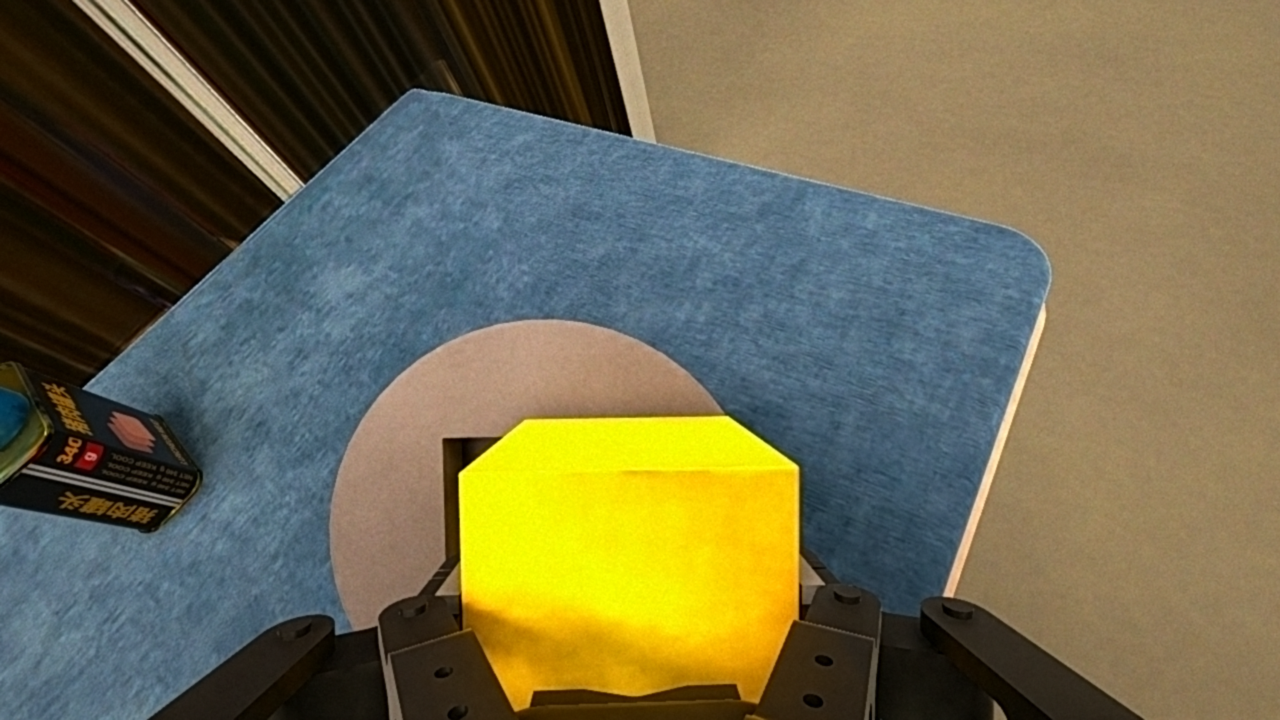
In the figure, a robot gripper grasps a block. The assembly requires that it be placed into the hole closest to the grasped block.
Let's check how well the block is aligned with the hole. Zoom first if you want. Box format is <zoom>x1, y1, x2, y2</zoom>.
<zoom>260, 30, 950, 720</zoom>
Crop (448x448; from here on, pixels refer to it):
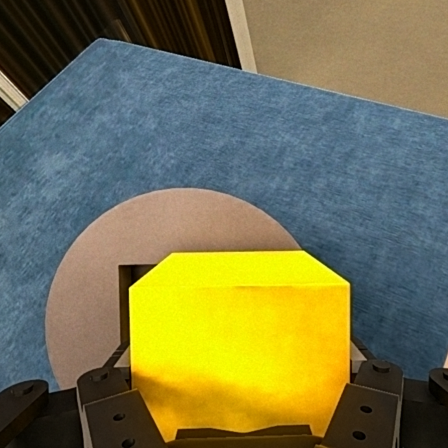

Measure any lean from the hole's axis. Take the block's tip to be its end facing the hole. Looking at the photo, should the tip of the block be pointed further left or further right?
It should be pointed further right.

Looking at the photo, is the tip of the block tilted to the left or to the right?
To the left.

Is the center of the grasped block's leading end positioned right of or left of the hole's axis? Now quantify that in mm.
26 mm right

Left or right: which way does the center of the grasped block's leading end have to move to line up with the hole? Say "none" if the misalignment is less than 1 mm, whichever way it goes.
Left

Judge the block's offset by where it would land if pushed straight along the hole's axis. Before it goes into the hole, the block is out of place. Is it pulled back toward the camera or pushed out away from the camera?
Pulled back

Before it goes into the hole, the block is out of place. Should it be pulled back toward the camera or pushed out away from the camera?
Pushed out
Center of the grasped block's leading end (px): (239, 317)
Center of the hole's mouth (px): (185, 328)
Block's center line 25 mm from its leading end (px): (240, 336)
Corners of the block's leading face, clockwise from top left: (171, 252), (304, 250), (304, 379), (174, 383)
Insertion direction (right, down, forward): [-0.01, -0.03, 1.00]
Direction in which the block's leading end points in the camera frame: [-0.03, -0.04, 1.00]
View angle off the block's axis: 20°
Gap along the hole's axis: 2 mm
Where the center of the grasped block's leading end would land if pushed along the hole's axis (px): (239, 315)
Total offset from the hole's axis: 30 mm
